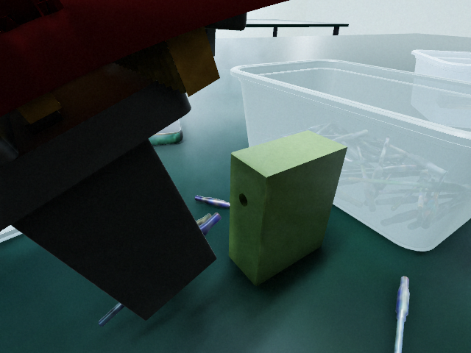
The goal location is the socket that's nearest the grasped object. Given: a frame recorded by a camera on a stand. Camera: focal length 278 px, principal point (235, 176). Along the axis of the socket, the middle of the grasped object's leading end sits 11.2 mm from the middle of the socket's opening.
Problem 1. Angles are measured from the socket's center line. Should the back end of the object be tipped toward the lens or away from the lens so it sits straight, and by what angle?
Toward the lens, 16°
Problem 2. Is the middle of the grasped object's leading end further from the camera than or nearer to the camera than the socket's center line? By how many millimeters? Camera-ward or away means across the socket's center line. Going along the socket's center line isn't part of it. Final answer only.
0.9 mm further
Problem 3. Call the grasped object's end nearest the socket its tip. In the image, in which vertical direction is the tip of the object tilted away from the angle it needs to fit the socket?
Up
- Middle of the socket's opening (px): (243, 200)
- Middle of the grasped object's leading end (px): (219, 215)
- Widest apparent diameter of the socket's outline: 14 px
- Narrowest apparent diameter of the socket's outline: 7 px
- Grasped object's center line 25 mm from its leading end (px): (165, 264)
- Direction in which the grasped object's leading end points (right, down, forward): [0.72, -0.64, 0.27]
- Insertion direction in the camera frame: [0.81, -0.28, 0.51]
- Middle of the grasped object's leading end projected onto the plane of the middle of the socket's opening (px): (243, 204)
